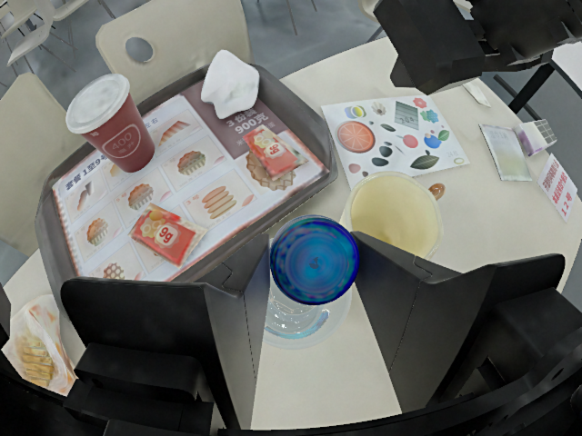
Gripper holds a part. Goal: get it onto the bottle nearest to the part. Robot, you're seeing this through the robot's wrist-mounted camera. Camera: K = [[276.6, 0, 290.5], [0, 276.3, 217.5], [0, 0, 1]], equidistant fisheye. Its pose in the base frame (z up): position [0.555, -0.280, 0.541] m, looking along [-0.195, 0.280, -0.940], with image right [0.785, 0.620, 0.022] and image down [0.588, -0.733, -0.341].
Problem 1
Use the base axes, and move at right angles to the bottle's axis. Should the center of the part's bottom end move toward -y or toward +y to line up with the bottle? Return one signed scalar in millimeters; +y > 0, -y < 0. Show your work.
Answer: Move to the right ≈ -5.5 mm, along [0.78, 0.62, 0.00]
Move toward the bottom of the picture ≈ 8.9 mm, along [0.62, -0.78, 0.00]
y: -5.5 × 0.62 + 8.9 × -0.78 = -10.4 mm
Final answer: -10.4
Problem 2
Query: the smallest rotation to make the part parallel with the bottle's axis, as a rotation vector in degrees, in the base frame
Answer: [-17, -16, 0]
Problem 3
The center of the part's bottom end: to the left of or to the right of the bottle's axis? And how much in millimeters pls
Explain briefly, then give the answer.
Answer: Bottom at (310,255), bottle at (295,280)
Gap along the axis ≈ 9.4 mm
Pushed straight on, it lands at (308,259)
Its miss has a component of 13.0 px to the right
Scale that way ≈ 2.36 px/mm
Offset = 13.0 / 2.36 = 5.5 mm
Final answer: 5.5 mm right
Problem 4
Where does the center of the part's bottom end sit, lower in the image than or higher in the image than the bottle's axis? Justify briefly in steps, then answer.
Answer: Bottom at (310,255), bottle at (295,280)
Gap along the axis ≈ 9.4 mm
Pushed straight on, it lands at (308,259)
Its miss has a component of 20.6 px toward the top of the picture
Scale that way ≈ 2.32 px/mm
Offset = 20.6 / 2.32 = 8.9 mm
Final answer: Higher
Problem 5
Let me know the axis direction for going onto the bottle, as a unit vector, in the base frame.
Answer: [0.00, 0.00, -1.00]
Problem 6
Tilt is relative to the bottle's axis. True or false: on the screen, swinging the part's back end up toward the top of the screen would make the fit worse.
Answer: False
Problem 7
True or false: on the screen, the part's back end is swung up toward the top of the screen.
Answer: False
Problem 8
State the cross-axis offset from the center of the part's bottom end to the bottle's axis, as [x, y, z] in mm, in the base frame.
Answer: [1.2, -10.4, 0.0]
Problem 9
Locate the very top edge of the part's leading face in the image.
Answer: (312,214)
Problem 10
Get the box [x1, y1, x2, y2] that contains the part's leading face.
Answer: [269, 214, 350, 293]
